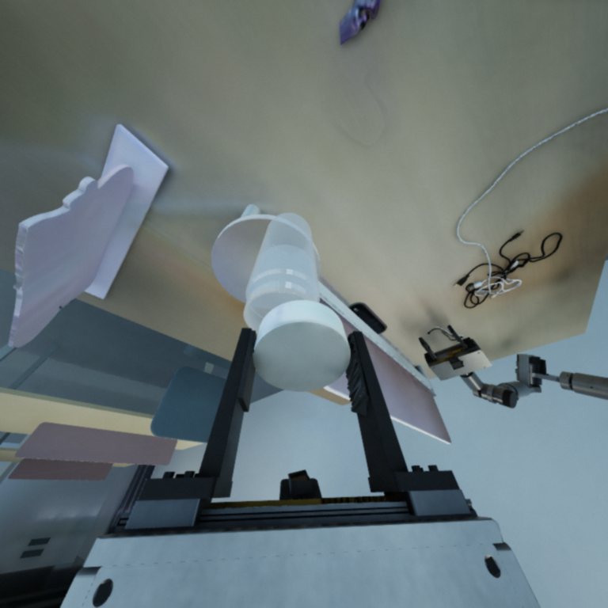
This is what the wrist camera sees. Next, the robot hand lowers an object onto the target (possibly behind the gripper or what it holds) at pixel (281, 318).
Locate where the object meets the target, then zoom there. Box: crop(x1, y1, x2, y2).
crop(180, 250, 370, 440)
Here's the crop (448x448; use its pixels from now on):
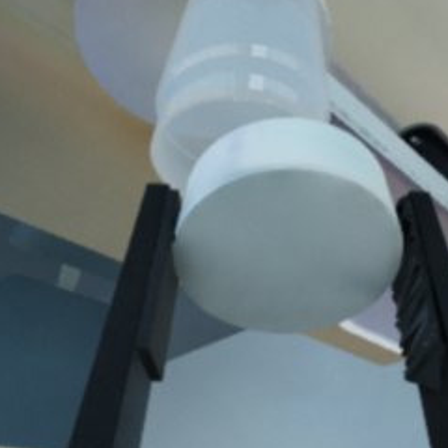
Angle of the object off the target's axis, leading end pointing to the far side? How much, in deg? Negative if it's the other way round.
15
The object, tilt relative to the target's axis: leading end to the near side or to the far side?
far side
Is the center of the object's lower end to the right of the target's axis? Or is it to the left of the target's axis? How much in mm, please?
17.3 mm right
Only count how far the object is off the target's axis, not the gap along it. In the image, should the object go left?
Yes
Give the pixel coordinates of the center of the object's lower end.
(287, 204)
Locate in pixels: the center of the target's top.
(239, 162)
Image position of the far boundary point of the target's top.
(241, 212)
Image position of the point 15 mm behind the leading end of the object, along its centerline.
(288, 234)
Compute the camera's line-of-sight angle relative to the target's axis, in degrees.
50
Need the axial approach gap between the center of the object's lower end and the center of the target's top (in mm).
17.2
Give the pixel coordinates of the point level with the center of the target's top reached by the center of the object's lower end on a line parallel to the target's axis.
(286, 166)
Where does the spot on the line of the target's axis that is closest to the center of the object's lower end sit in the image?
(236, 200)
